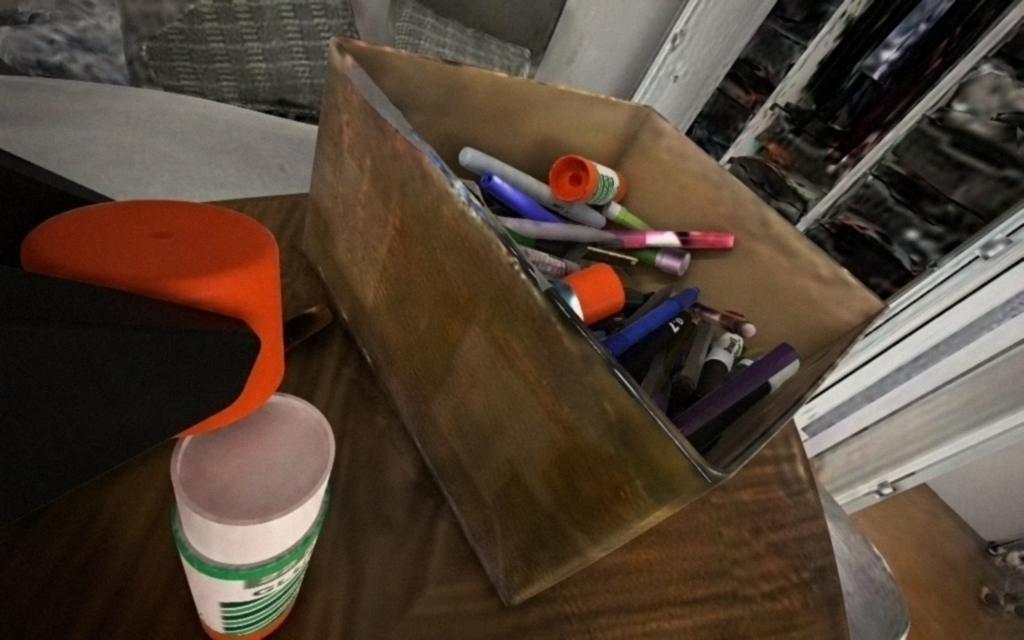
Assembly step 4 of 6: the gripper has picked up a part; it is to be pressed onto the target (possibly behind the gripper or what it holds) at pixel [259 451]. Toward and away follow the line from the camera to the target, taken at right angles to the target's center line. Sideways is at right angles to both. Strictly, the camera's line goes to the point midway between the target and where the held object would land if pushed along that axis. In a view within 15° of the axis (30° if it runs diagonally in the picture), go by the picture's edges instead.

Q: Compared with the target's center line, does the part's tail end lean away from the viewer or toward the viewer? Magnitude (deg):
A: 15° away
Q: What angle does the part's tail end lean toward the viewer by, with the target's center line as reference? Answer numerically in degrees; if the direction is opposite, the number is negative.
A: -15
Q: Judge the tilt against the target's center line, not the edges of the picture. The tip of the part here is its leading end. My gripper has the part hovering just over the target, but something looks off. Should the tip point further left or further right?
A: Further left.
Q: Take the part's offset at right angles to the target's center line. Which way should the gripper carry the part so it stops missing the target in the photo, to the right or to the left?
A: It should carry it to the right.
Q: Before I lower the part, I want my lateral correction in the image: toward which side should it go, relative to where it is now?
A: The right.
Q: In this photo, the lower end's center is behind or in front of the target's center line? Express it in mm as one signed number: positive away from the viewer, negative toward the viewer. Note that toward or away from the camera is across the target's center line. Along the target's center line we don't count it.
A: 11.2
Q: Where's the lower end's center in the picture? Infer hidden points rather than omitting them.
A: [189, 374]
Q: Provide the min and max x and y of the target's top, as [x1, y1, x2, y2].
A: [170, 391, 335, 526]
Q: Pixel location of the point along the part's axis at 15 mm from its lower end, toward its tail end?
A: [174, 291]
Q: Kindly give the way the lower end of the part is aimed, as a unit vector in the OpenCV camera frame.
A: [-0.24, 0.82, 0.52]
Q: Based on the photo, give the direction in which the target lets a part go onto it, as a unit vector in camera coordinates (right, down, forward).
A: [-0.40, 0.65, 0.65]
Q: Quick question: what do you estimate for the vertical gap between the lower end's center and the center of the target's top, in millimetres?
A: 7.3
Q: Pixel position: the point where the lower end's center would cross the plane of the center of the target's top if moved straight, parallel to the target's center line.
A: [193, 399]
